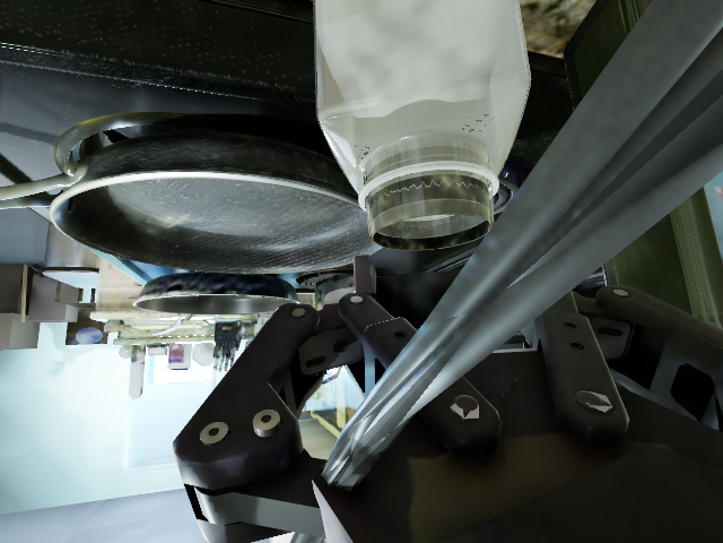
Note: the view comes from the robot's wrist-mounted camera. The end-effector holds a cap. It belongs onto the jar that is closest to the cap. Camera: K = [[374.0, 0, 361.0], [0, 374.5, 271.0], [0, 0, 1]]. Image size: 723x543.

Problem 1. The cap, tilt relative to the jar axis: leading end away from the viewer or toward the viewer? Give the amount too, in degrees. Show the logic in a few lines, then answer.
If it were straight, the cap would be seen about 80° from end-on
It's seen about 87° from end-on
Its tail end leans 87 - 80 = 7° away from the viewer, so its leading end points toward the viewer
Final answer: 7° toward

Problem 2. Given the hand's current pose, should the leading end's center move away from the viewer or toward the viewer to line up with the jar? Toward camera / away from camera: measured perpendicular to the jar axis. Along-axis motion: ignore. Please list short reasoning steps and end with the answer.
Leading end at [434, 276], jar at [430, 234]
Gap along the axis ≈ 15.3 mm
Pushed straight on, it lands at [431, 240]
Its miss has a component of 5.5 px away from the viewer
Scale that way ≈ 0.68 px/mm
Offset = 5.5 / 0.68 = 8.1 mm
Final answer: toward

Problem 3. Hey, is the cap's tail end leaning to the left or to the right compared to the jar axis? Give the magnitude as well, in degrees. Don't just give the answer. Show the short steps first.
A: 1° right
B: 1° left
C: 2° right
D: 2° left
Leading end at [434, 276]
10 mm back along its center line: [435, 300]
If it were straight, that would be at [436, 300]
The difference has a component of 0.8 px to the left
At about 2.5 px/mm, that's 0.8 / 2.5 = 0.3 mm
Its tail end leans asin(0.3 / 10) = 2° that way, so its leading end points to the right
Final answer: D

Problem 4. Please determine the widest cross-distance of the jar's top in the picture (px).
125

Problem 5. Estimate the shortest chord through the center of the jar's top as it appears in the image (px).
35

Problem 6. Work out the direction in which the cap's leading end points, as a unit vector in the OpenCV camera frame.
[-0.04, -1.00, 0.08]

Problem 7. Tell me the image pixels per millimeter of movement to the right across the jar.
2.6

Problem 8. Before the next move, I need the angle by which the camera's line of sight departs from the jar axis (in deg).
74
